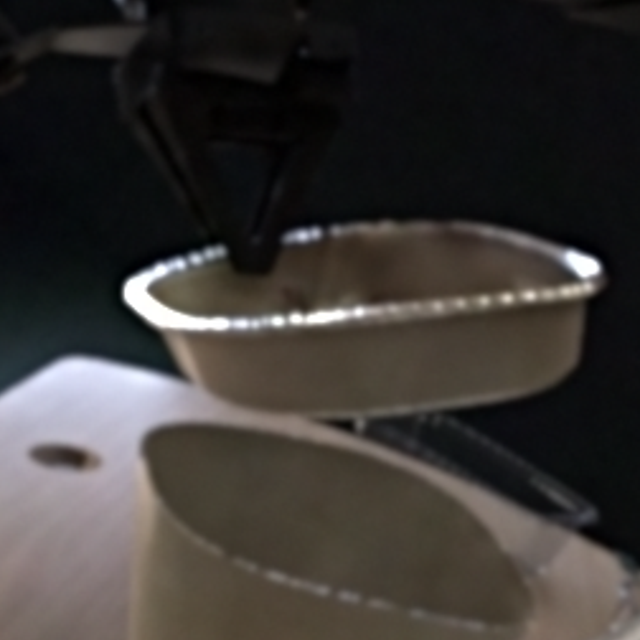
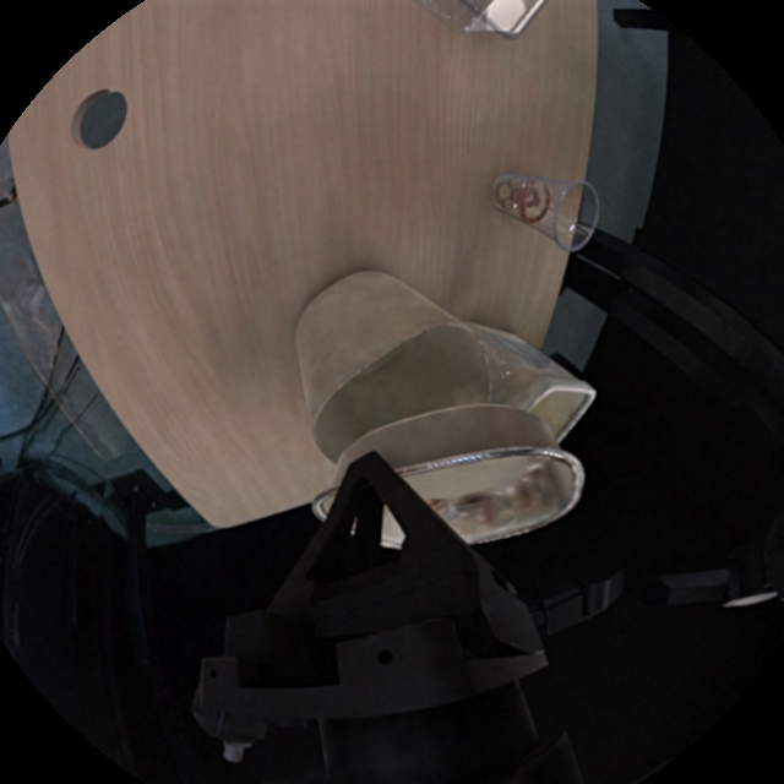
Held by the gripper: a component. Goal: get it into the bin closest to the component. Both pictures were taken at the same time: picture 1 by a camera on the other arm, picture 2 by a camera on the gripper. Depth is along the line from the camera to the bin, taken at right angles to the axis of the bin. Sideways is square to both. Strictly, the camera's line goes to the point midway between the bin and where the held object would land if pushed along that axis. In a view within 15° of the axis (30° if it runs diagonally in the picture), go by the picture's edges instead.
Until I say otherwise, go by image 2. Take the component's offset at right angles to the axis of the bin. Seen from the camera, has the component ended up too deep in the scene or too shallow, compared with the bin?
Too shallow
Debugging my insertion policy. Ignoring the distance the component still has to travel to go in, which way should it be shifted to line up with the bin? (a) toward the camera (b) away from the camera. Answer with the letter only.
b
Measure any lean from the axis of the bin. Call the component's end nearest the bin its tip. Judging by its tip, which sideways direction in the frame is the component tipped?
Right
